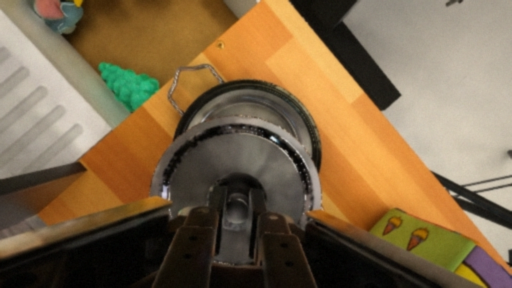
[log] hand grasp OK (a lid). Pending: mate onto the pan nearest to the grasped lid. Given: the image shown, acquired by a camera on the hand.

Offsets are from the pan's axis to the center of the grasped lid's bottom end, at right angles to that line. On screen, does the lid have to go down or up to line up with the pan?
Up
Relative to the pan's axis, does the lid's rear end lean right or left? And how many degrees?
left, 1°
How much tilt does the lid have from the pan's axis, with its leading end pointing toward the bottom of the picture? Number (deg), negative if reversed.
-5
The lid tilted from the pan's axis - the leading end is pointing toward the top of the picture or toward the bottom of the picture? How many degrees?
up, 5°
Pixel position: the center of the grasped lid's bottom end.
(237, 199)
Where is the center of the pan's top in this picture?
(248, 154)
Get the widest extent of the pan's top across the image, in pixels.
151 px
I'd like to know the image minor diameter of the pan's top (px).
149 px
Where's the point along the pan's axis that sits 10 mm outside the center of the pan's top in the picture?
(249, 156)
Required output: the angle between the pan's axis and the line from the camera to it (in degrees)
6°
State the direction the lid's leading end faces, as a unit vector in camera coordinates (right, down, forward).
[-0.06, -0.14, 0.99]
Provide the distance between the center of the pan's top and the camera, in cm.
18.4 cm
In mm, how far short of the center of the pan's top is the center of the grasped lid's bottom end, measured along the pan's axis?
Can't tell exactly from nearly end-on: roughly 16 to 36 mm. A side view would help.
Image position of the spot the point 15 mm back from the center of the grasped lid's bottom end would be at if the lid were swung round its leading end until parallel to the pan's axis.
(237, 206)
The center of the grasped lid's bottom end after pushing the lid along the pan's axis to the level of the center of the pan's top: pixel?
(237, 192)
